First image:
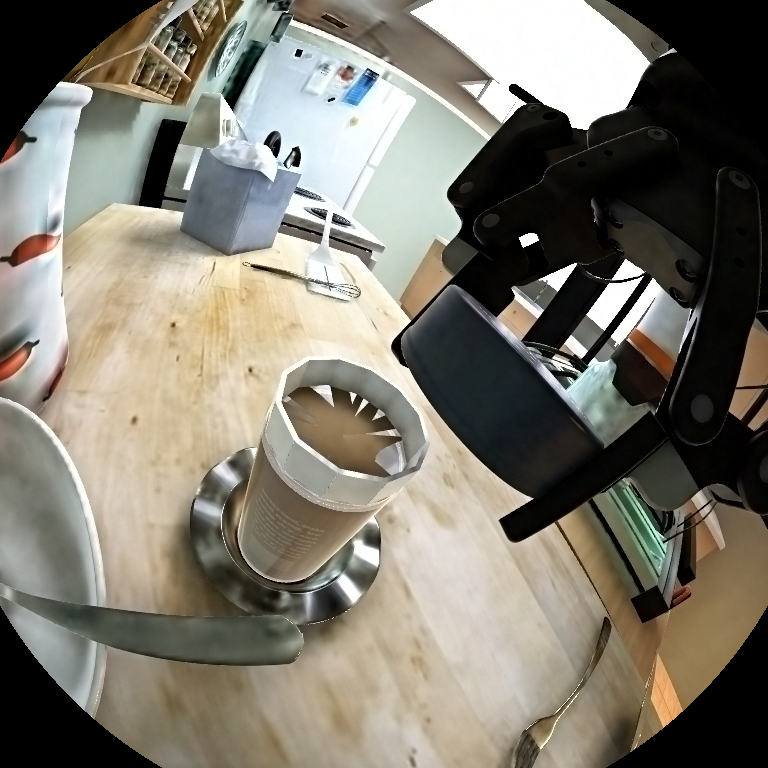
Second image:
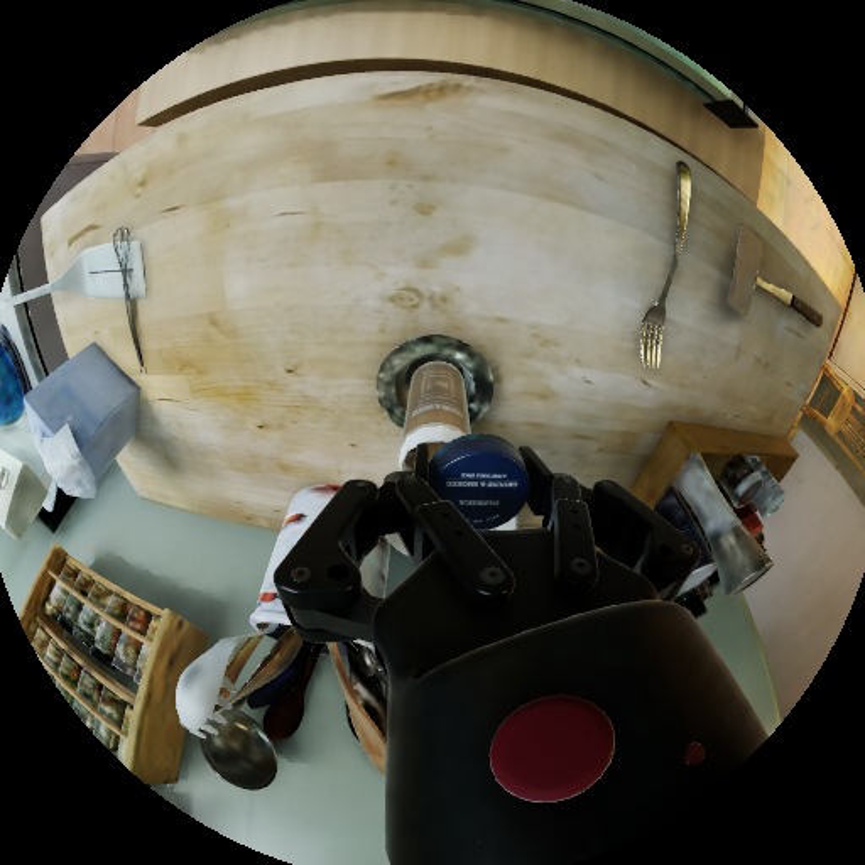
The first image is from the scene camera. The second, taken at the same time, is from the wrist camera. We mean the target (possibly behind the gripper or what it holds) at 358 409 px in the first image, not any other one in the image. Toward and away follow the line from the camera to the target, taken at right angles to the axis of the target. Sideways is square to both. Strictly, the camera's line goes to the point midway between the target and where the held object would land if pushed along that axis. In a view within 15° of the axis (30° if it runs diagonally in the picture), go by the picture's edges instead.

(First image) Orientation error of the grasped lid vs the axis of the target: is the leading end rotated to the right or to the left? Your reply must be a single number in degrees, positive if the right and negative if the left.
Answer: -7

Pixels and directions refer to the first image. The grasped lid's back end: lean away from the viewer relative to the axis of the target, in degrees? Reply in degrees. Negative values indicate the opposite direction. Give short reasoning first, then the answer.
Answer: Leading end at [485, 407]
10 mm back along its center line: [515, 378]
If it were straight, that would be at [512, 376]
The difference has a component of 2.0 px away from the viewer
At about 1.49 px/mm, that's 2.0 / 1.49 = 1.3 mm
Its back end leans asin(1.3 / 10) = 7° that way, so its leading end points toward the viewer
Answer: +7
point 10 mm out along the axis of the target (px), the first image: [374, 383]
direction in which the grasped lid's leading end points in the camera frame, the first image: [-0.60, 0.68, 0.42]
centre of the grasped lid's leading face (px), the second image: [475, 476]
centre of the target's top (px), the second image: [436, 468]
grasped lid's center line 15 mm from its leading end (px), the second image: [480, 495]
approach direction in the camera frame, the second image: [0.01, -0.62, 0.79]
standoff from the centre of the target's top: 22.0 mm
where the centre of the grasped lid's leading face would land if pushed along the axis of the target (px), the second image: [472, 449]
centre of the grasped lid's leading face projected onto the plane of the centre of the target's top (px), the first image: [435, 461]

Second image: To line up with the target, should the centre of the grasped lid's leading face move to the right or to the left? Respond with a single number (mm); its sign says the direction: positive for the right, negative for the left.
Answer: -21.6
